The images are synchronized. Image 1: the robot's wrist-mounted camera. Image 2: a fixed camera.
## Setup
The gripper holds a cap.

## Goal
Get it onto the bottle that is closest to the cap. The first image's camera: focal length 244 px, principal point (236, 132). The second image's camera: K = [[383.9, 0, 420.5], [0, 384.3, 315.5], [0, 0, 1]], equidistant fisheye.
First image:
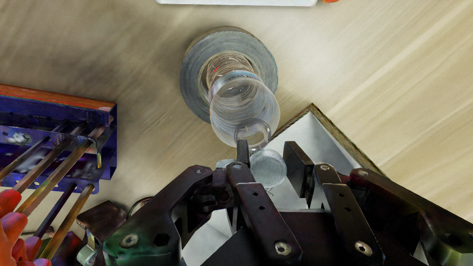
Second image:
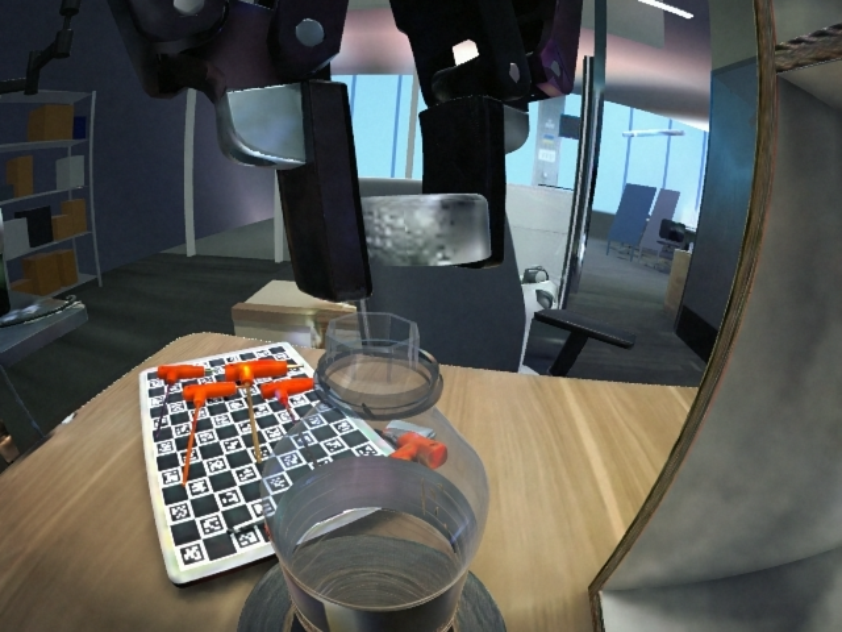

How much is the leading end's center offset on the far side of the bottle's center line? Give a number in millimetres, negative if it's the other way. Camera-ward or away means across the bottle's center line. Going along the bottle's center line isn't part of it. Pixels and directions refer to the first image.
10.2

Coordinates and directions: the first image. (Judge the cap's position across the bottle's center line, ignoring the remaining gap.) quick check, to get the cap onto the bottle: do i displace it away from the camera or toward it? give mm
toward the camera, 10.2 mm

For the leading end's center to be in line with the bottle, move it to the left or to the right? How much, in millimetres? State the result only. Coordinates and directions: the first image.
left, 1.6 mm

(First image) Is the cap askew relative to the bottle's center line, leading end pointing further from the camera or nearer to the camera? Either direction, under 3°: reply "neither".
further

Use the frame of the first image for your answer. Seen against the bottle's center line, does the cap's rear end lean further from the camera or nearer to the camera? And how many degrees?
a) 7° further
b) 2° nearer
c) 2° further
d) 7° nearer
d

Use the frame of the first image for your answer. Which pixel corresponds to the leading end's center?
(265, 165)

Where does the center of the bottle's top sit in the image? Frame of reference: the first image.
(254, 141)

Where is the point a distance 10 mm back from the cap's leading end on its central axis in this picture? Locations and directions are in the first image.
(268, 173)

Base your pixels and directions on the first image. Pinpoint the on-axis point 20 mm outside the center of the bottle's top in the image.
(259, 156)

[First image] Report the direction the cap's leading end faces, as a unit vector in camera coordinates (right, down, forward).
[-0.07, -0.39, 0.92]

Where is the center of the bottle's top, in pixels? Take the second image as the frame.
(372, 328)

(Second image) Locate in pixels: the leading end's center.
(422, 253)

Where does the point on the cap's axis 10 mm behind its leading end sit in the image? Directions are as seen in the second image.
(420, 201)

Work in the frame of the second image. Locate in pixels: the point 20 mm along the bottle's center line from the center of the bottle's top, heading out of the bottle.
(376, 237)

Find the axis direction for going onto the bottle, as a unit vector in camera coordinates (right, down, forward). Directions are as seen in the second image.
[-0.08, 0.93, 0.36]

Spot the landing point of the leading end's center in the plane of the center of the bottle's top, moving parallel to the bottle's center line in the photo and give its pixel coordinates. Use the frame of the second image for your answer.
(415, 339)

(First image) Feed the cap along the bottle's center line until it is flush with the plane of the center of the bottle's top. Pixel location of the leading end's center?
(260, 151)
